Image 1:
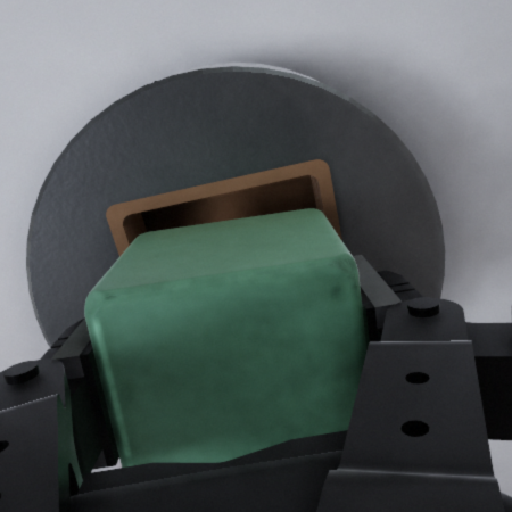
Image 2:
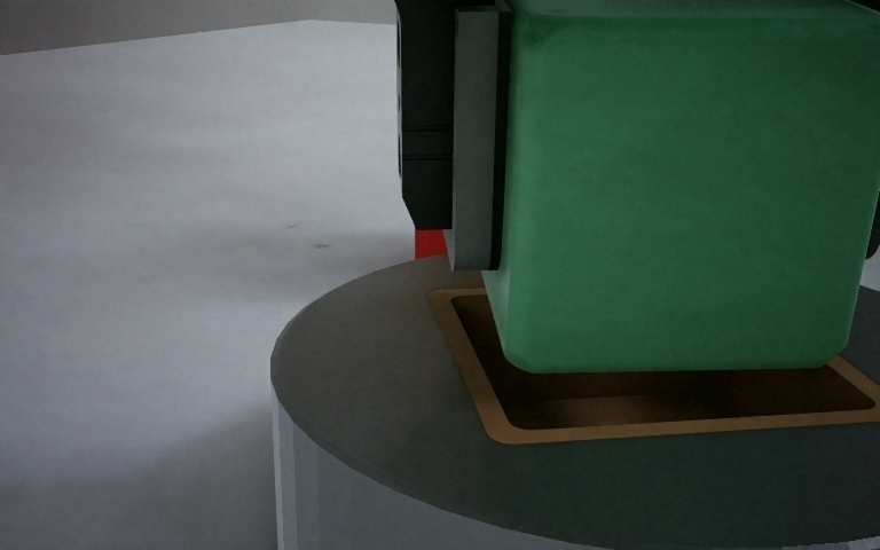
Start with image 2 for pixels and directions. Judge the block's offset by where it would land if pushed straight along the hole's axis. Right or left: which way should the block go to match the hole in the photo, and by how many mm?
Right, 1 mm

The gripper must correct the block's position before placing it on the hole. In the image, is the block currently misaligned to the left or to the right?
To the left

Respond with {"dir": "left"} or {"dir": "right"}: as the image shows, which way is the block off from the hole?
{"dir": "left"}

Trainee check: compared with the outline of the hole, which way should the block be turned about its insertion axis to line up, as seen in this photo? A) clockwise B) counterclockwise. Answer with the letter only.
B

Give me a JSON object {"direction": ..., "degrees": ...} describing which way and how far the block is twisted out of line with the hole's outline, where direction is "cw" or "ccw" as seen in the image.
{"direction": "cw", "degrees": 4}

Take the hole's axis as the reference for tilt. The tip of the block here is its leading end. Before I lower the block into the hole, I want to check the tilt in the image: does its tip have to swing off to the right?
Yes

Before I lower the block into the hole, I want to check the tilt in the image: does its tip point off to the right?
No

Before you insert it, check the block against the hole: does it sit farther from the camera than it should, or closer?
Farther

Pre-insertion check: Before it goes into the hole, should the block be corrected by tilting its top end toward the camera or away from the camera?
Its top end should be tilted 6° away from the camera.
